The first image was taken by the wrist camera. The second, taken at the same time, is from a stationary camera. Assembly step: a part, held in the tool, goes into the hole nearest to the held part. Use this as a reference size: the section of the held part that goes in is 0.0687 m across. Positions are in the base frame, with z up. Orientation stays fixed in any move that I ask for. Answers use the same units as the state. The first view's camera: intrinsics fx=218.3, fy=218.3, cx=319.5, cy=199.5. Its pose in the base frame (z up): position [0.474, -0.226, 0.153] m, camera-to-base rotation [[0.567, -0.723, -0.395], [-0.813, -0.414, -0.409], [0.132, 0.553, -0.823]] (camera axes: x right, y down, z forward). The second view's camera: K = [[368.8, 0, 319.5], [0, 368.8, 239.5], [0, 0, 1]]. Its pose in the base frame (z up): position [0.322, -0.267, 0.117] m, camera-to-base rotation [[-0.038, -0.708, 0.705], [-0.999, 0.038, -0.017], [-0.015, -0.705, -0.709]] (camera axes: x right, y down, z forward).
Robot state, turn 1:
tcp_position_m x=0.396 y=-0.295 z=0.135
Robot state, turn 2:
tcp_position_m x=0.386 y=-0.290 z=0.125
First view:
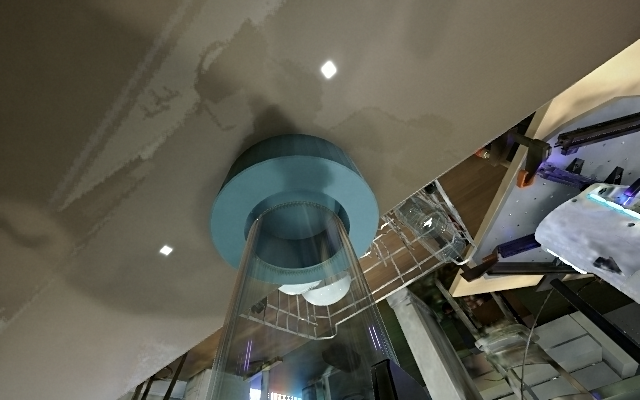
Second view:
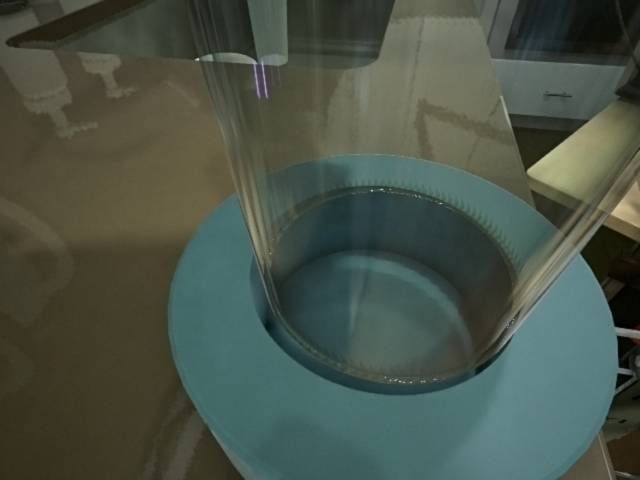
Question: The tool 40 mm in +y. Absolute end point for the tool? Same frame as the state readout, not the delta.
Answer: x=0.386 y=-0.250 z=0.125
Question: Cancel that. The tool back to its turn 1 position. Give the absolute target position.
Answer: x=0.396 y=-0.295 z=0.135
